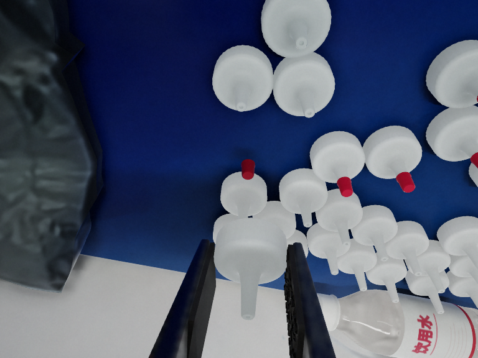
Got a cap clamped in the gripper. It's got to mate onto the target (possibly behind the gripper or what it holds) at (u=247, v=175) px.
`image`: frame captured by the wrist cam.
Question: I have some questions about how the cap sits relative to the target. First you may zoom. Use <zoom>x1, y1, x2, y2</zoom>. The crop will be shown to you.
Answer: <zoom>150, 120, 330, 300</zoom>
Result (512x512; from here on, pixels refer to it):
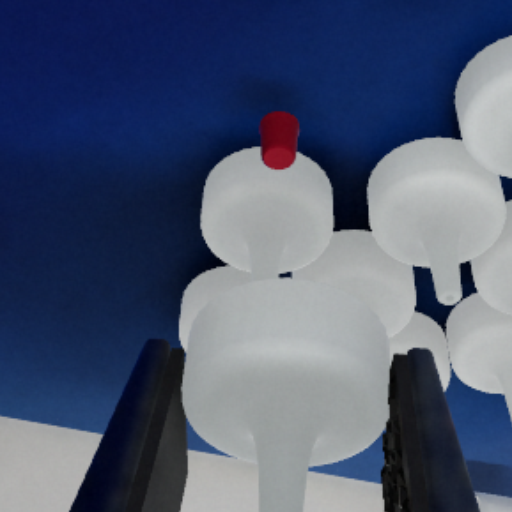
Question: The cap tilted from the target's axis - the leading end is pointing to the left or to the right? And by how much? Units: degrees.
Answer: 1° right
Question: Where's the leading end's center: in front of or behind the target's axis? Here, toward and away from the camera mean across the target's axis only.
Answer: behind
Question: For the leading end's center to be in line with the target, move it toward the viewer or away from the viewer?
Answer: toward
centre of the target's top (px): (278, 159)
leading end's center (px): (288, 345)
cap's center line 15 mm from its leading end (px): (285, 421)
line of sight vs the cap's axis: 51°
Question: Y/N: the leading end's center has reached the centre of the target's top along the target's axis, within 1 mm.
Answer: no
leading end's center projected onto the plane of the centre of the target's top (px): (290, 176)
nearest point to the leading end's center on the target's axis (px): (273, 326)
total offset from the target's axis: 5.2 mm
